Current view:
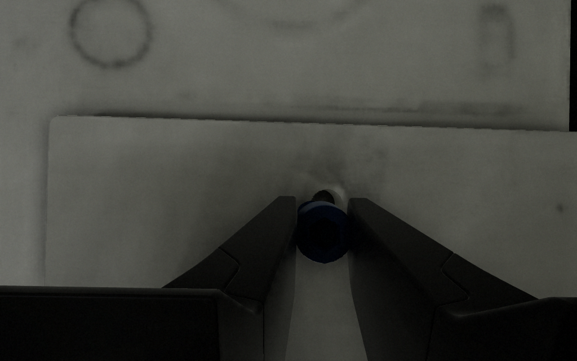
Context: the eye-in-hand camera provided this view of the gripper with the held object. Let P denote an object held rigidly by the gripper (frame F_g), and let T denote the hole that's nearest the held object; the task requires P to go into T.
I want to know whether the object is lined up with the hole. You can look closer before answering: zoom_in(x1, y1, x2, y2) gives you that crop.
zoom_in(250, 160, 370, 280)
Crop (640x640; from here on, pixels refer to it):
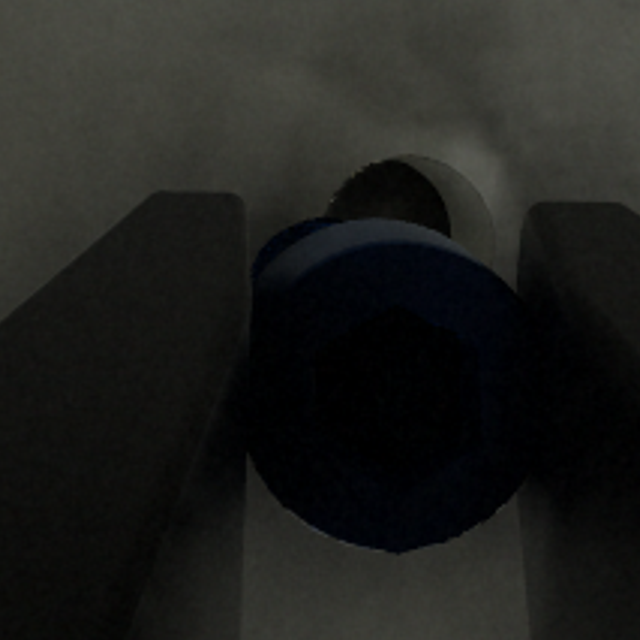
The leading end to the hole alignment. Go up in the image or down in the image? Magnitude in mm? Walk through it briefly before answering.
Leading end at (322, 296), hole at (407, 244)
Gap along the axis ≈ 1.7 mm
Pushed straight in, it lands at (318, 294)
Its miss has a component of 49.4 px down in the image
Scale that way ≈ 19.61 px/mm
Offset = 49.4 / 19.61 = 2.5 mm
Final answer: 2.5 mm up
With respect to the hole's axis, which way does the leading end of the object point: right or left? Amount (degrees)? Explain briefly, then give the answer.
Leading end at (322, 296)
20 mm back along its center line: (372, 364)
If it were straight, that would be at (375, 323)
The difference has a component of 2.5 px left
At about 23.17 px/mm, that's 2.5 / 23.17 = 0.1 mm
Its tail end leans asin(0.1 / 20) = 0° that way
Final answer: 0 degrees
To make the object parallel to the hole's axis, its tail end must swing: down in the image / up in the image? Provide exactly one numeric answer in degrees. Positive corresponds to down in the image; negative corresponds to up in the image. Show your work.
Leading end at (322, 296)
20 mm back along its center line: (372, 364)
If it were straight, that would be at (375, 323)
The difference has a component of 41.0 px down in the image
At about 23.46 px/mm, that's 41.0 / 23.46 = 1.7 mm
Its tail end leans asin(1.7 / 20) = 5° that way, so its leading end points up in the image
Final answer: -5
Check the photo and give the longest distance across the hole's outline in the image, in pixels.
174
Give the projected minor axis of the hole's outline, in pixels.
170
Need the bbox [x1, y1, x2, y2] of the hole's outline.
[323, 157, 493, 330]
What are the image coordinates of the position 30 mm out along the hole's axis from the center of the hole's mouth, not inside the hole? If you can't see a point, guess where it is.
(517, 273)
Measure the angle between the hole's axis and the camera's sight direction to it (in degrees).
9
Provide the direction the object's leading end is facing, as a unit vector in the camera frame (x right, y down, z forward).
[-0.06, -0.07, 1.00]
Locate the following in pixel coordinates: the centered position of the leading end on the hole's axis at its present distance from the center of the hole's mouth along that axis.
(412, 245)
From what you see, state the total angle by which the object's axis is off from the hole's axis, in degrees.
5
